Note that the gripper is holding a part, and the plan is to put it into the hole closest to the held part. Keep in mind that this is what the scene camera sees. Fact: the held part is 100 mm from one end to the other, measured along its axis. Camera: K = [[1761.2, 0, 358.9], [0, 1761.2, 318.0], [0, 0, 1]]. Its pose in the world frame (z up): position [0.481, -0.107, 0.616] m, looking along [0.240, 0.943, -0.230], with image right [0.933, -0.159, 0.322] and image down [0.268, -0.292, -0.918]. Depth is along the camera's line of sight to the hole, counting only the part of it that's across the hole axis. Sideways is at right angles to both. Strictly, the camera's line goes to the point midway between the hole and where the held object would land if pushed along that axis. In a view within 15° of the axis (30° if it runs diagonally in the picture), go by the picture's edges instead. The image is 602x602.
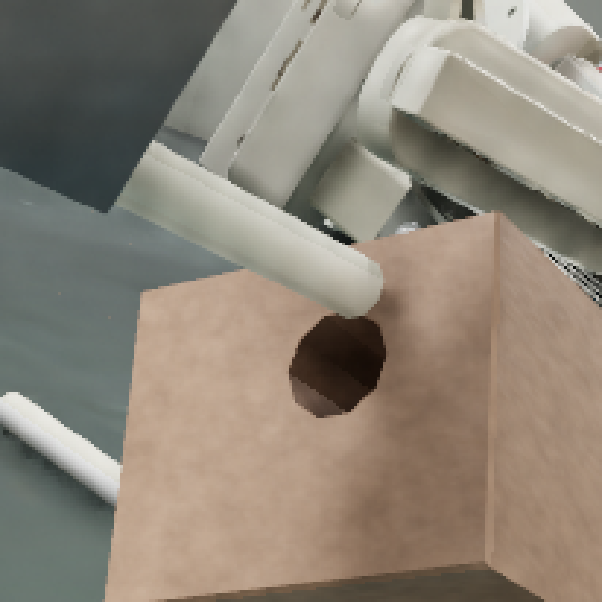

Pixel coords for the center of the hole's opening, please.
(336, 363)
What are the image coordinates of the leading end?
(356, 287)
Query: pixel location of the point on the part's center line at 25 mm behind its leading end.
(153, 182)
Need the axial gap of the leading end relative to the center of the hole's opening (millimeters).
2.6 mm
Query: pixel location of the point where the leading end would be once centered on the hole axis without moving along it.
(319, 351)
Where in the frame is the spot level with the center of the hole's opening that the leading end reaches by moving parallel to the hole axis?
(373, 300)
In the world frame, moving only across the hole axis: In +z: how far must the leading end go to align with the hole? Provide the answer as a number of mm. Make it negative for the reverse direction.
-5.6
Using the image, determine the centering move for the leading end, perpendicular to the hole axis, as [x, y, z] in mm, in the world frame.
[-1.6, -1.7, -5.6]
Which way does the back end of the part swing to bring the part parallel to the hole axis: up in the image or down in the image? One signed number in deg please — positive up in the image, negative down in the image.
+7
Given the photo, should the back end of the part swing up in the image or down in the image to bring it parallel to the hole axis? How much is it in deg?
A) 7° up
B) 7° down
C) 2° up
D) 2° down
A
